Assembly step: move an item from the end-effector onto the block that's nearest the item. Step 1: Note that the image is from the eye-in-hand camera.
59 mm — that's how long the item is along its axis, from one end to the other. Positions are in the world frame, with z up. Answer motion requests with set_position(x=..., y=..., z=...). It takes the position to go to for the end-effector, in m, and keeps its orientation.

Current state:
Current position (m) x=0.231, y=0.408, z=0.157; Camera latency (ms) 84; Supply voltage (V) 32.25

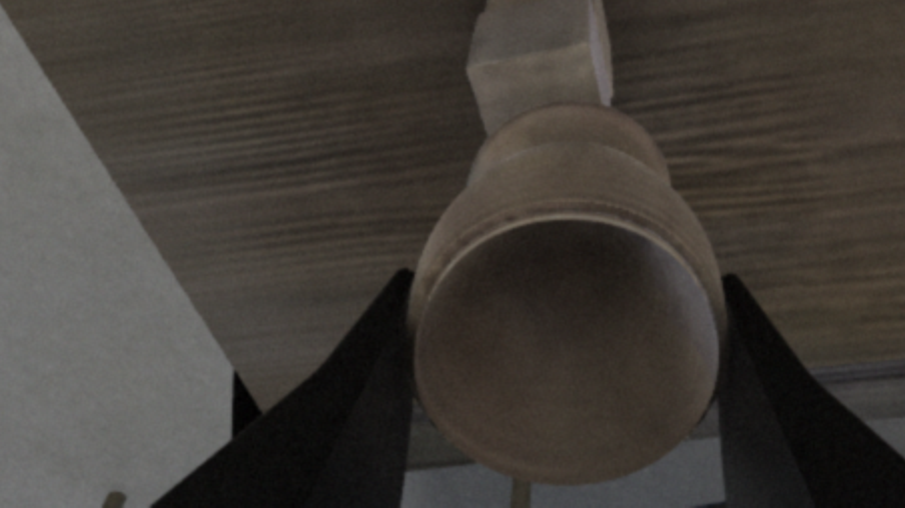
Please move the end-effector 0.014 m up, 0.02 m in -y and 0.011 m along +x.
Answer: set_position(x=0.242, y=0.388, z=0.171)
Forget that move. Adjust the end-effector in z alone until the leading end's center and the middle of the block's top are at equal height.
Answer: set_position(x=0.231, y=0.408, z=0.124)
